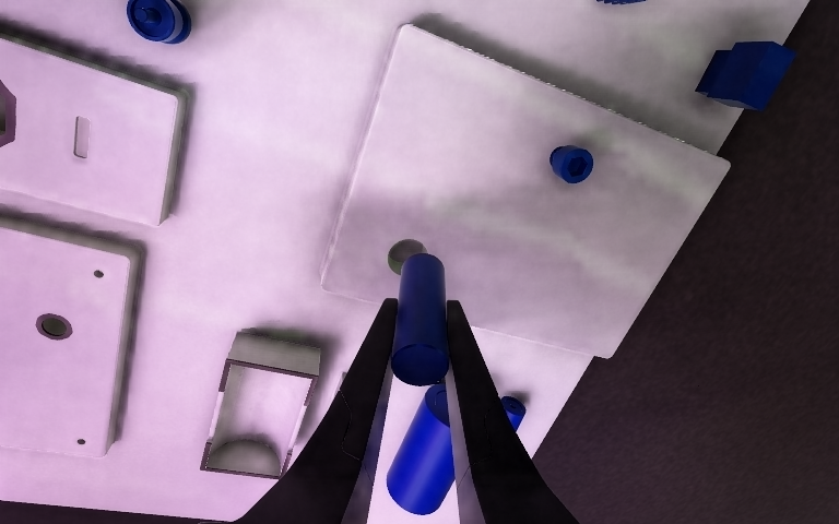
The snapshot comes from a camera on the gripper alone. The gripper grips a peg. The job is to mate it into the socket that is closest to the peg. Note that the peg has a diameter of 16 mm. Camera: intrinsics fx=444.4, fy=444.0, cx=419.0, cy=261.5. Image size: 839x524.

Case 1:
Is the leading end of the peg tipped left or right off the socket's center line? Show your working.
Leading end at (423, 271)
30 mm back along its center line: (421, 322)
If it were straight, that would be at (438, 313)
The difference has a component of 18.7 px left
At about 3.22 px/mm, that's 18.7 / 3.22 = 5.8 mm
Its back end leans asin(5.8 / 30) = 11° that way, so its leading end points right
Final answer: Right

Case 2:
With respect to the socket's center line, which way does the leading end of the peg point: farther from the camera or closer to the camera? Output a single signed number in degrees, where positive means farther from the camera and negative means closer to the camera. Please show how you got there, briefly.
Leading end at (423, 271)
30 mm back along its center line: (421, 322)
If it were straight, that would be at (438, 313)
The difference has a component of 4.5 px farther from the camera
At about 2.7 px/mm, that's 4.5 / 2.7 = 1.7 mm
Its back end leans asin(1.7 / 30) = 3° that way, so its leading end points closer to the camera
Final answer: -3

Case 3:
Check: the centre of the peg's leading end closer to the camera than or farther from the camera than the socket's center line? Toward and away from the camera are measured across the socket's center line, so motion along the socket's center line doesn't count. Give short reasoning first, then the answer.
Leading end at (423, 271), socket at (408, 258)
Gap along the axis ≈ 21.4 mm
Pushed straight in, it lands at (415, 248)
Its miss has a component of 7.2 px closer to the camera
Scale that way ≈ 2.18 px/mm
Offset = 7.2 / 2.18 = 3.3 mm
Final answer: Closer
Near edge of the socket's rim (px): (402, 240)
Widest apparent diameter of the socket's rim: 40 px
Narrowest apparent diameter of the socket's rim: 36 px
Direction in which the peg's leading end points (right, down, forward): [0.02, -0.52, 0.85]
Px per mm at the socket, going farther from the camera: 2.2
